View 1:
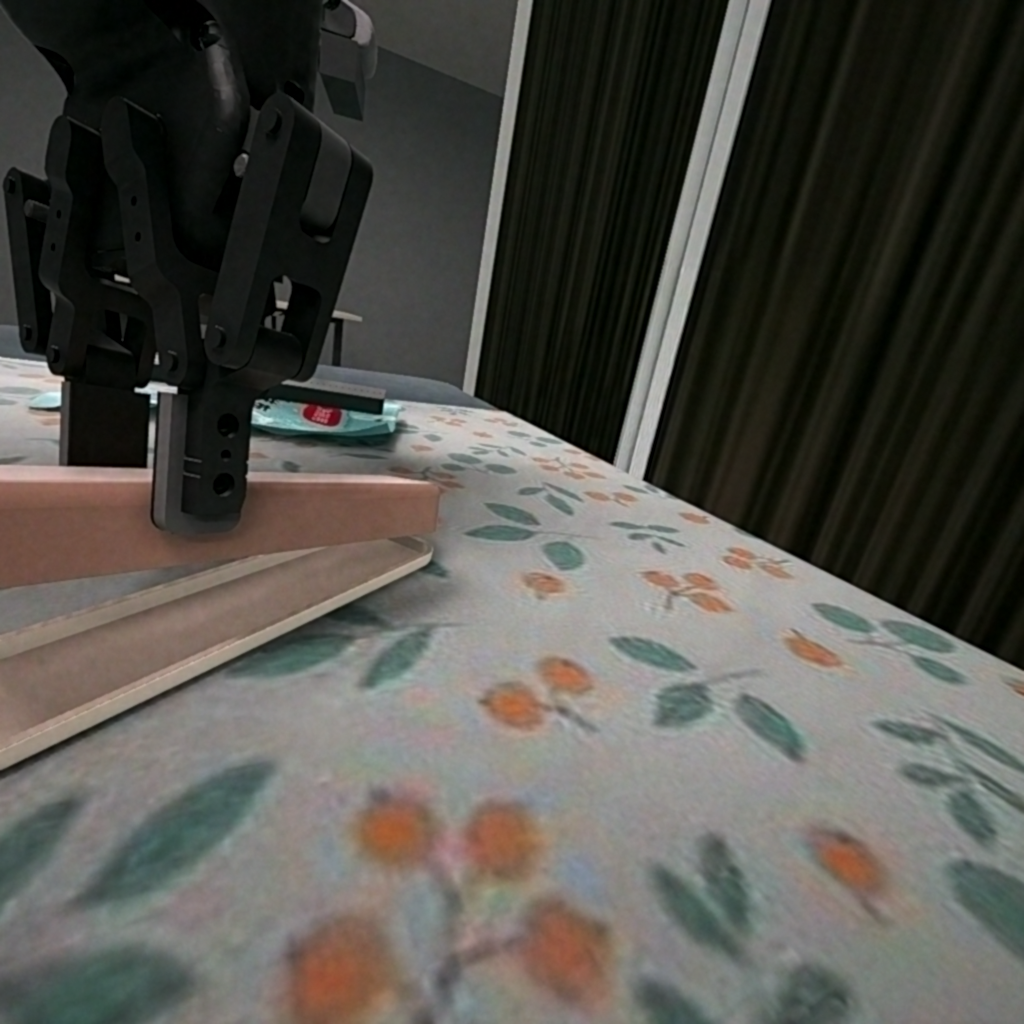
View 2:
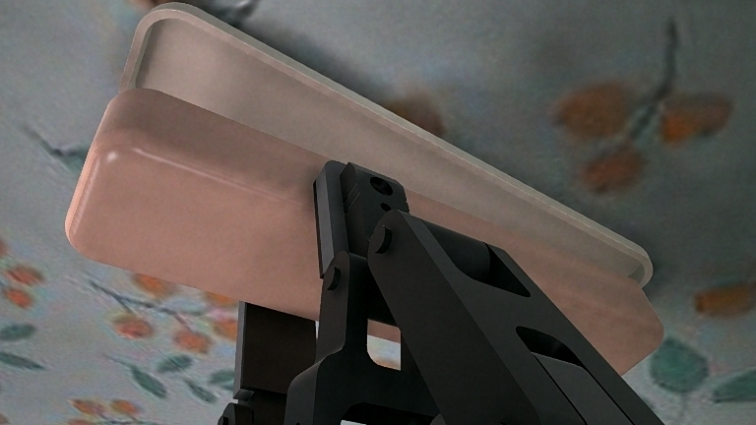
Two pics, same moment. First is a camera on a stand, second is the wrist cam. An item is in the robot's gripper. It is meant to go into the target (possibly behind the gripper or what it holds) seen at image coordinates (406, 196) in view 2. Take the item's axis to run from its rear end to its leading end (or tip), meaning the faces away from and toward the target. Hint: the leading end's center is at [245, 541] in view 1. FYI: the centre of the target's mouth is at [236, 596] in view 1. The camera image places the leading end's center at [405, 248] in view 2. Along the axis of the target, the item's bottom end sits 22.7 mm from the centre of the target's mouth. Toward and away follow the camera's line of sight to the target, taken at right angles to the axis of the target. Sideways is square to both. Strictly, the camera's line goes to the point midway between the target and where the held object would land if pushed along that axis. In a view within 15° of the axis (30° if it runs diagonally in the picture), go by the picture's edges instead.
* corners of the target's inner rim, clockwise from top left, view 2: [155, 3], [658, 270], [575, 326], [121, 112]
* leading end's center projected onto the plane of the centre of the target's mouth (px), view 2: [409, 201]
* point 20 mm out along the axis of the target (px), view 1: [236, 548]
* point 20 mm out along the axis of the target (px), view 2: [402, 237]
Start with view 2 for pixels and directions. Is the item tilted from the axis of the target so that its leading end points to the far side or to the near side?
far side
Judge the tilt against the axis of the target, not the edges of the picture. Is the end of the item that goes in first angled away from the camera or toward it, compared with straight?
away
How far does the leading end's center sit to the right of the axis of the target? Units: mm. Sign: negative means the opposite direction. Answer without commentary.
1.4
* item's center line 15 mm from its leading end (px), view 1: [247, 500]
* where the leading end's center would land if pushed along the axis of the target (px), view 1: [244, 596]
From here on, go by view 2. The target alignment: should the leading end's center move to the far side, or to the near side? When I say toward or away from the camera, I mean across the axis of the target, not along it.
near side
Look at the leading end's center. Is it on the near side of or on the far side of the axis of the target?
far side
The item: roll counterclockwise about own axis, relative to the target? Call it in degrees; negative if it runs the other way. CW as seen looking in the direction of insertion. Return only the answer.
-1
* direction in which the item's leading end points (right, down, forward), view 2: [-0.12, -0.65, 0.75]
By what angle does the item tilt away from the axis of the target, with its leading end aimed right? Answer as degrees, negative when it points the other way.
-13
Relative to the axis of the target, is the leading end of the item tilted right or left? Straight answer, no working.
left
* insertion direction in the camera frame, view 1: [-0.17, 0.93, 0.32]
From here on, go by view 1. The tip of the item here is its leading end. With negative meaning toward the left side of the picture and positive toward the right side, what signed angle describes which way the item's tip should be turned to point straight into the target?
+3°
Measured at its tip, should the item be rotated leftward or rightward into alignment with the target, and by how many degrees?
Rightward, 3°
